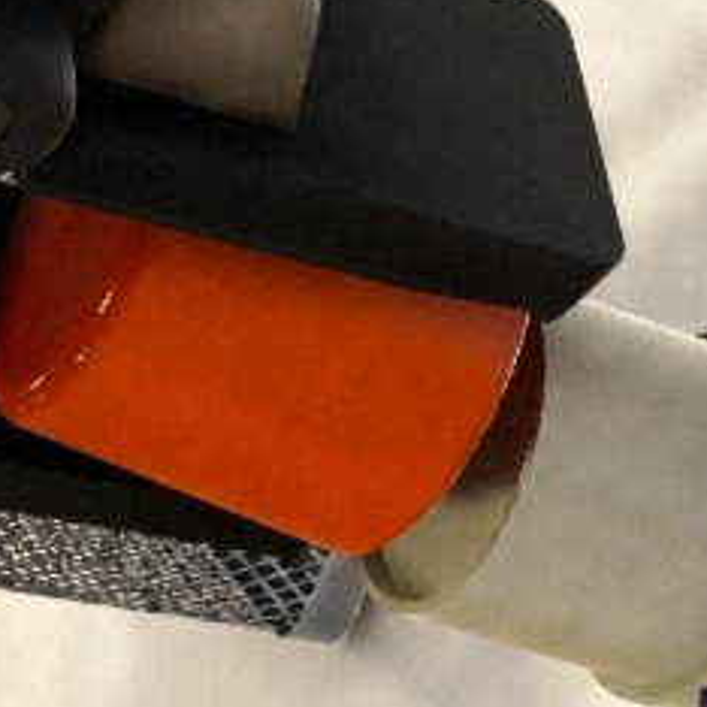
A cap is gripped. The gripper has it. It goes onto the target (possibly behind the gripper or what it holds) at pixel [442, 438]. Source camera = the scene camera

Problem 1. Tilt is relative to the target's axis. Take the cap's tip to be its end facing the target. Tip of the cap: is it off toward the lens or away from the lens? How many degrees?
Toward the lens, 3°
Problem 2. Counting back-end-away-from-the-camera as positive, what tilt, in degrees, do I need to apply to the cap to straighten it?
-3 degrees
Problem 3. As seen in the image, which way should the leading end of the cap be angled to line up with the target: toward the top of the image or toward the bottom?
top
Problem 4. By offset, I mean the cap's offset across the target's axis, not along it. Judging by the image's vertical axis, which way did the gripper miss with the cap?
Up
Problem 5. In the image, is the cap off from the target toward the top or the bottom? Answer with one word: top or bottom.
top
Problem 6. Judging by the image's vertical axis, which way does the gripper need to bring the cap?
Down
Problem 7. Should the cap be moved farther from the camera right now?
Yes
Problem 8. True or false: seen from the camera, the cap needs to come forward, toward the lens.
False
